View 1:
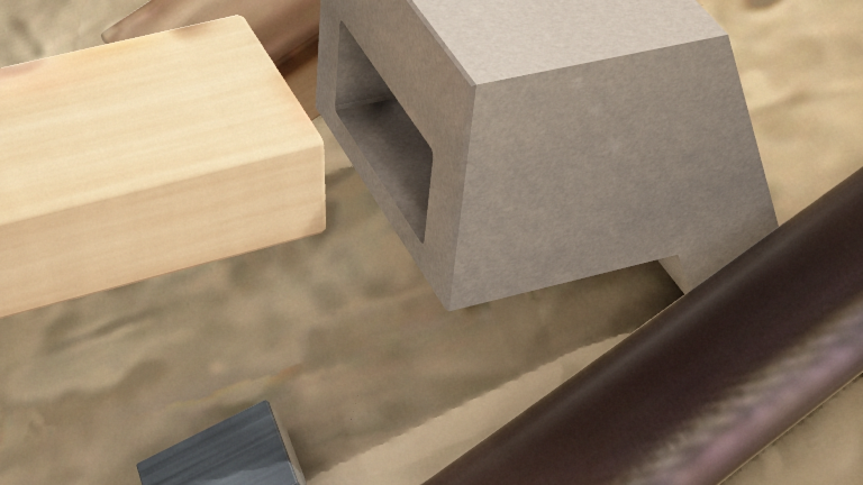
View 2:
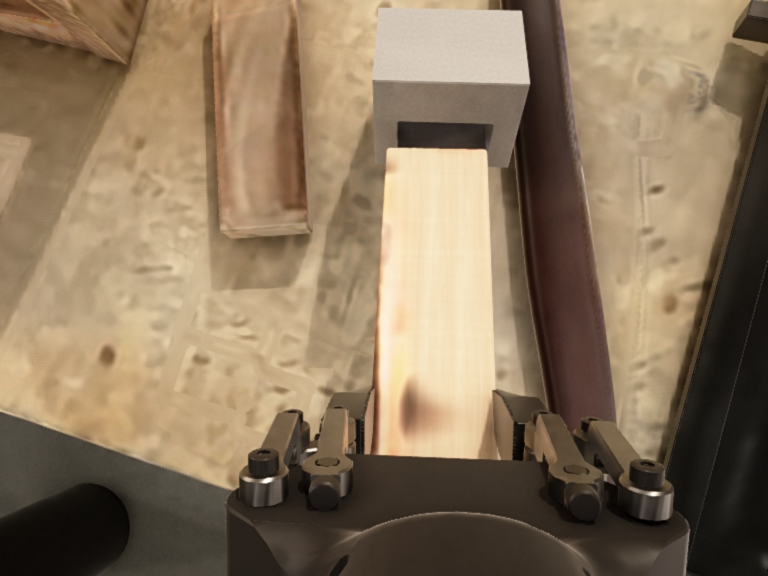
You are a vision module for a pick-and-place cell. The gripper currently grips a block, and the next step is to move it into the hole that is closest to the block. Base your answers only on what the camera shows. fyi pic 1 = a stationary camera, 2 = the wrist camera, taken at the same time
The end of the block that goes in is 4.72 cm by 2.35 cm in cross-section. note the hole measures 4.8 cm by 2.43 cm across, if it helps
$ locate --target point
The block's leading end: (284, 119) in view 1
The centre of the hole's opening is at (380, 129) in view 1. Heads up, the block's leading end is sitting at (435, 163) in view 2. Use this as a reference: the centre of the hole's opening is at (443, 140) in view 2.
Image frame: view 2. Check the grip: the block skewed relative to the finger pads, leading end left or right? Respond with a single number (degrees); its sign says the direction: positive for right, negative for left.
1
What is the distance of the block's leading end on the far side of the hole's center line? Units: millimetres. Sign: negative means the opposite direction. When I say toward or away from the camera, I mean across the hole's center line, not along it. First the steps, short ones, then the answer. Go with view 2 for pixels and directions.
View 2: leading end at (435, 163), hole at (443, 140)
View 1: leading end at (284, 119), hole at (380, 129)
Let g be the gap along the axis, d the offset away from view 2's camera, and s the offset to the right in view 2
s ≈ -3.8 mm
In view 2 it looks 10.9 mm out along the axis: 0.71 g + 0.7 d + 0.01 s = 10.9
In view 1 it looks -5.9 mm across the axis (down is positive): 0.81 d + 0.58 s = -5.9
Solving: g = 19.9 mm, d = -4.6 mm
Answer: -4.6
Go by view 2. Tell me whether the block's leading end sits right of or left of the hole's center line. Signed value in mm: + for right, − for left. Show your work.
Leading end at (435, 163), hole at (443, 140)
Gap along the axis ≈ 19.7 mm
Pushed straight in, it lands at (435, 134)
Its miss has a component of 7.5 px left
Scale that way ≈ 1.98 px/mm
Offset = 7.5 / 1.98 = 3.8 mm
Answer: -3.8
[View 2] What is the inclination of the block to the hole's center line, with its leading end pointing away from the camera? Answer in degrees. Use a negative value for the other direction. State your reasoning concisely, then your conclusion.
If it were straight, the block would be seen about 48° from end-on
It's seen about 51° from end-on
Its rear end leans 51 - 48 = 3° away from the camera, so its leading end points toward the camera
Answer: -3
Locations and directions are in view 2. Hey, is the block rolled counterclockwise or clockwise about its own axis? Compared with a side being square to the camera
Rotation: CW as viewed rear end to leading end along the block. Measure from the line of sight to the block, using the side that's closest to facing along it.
clockwise
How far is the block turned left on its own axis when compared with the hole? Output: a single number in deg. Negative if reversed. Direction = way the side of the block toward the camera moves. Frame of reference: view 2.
2
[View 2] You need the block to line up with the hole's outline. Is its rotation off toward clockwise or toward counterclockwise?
It's off toward counterclockwise.
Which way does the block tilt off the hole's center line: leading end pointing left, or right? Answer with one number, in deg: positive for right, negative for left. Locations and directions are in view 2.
0
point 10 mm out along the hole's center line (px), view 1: (335, 139)
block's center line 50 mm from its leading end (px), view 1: (41, 179)
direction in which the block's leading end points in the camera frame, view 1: [0.91, -0.25, 0.32]
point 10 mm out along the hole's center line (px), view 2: (443, 154)
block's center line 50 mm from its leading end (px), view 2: (434, 252)
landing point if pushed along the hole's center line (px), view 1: (374, 102)
